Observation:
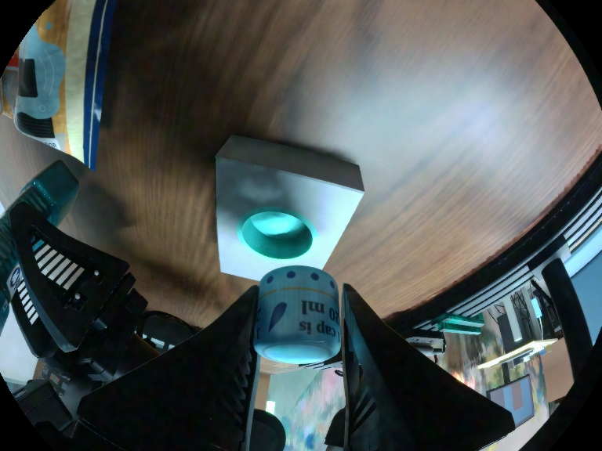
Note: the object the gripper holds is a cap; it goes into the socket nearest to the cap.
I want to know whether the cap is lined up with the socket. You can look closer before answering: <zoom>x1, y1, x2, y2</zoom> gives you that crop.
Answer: <zoom>190, 190, 430, 430</zoom>
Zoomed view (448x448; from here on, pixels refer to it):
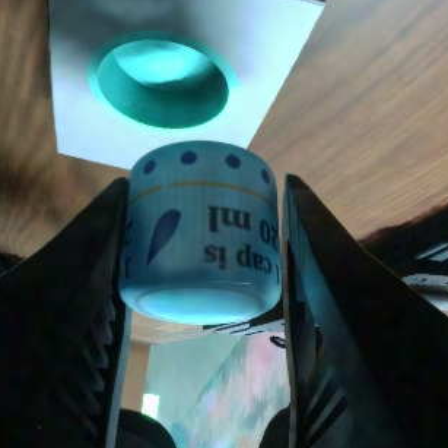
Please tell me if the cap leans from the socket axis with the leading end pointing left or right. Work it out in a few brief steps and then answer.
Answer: Leading end at [202, 183]
30 mm back along its center line: [199, 307]
If it were straight, that would be at [188, 309]
The difference has a component of 9.4 px right
At about 5.05 px/mm, that's 9.4 / 5.05 = 1.9 mm
Its tail end leans asin(1.9 / 30) = 4° that way, so its leading end points left
Answer: left
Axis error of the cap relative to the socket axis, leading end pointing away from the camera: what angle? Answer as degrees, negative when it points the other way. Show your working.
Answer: Leading end at [202, 183]
30 mm back along its center line: [199, 307]
If it were straight, that would be at [188, 309]
The difference has a component of 3.3 px closer to the camera
At about 1.07 px/mm, that's 3.3 / 1.07 = 3.1 mm
Its tail end leans asin(3.1 / 30) = 6° that way, so its leading end points farther from the camera
Answer: 6
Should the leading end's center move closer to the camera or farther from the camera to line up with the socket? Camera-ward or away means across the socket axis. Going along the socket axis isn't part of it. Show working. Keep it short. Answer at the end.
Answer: Leading end at [202, 183], socket at [162, 89]
Gap along the axis ≈ 29.0 mm
Pushed straight in, it lands at [211, 89]
Its miss has a component of 7.7 px closer to the camera
Scale that way ≈ 2.36 px/mm
Offset = 7.7 / 2.36 = 3.3 mm
Answer: farther
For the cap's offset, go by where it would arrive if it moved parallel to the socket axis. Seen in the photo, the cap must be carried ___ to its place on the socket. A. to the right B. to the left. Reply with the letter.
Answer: B
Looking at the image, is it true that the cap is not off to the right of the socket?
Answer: No
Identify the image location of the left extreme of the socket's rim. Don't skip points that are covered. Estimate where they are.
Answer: [97, 78]
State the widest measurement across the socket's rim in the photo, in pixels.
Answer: 132 px
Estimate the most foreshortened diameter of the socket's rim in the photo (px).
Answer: 86 px
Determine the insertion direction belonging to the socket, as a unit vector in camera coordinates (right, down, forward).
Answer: [0.09, -0.71, 0.69]
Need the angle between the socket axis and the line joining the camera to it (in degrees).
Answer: 50°
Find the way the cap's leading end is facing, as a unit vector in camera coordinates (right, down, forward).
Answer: [0.01, -0.65, 0.76]
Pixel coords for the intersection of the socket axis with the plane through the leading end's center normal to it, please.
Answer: [144, 180]
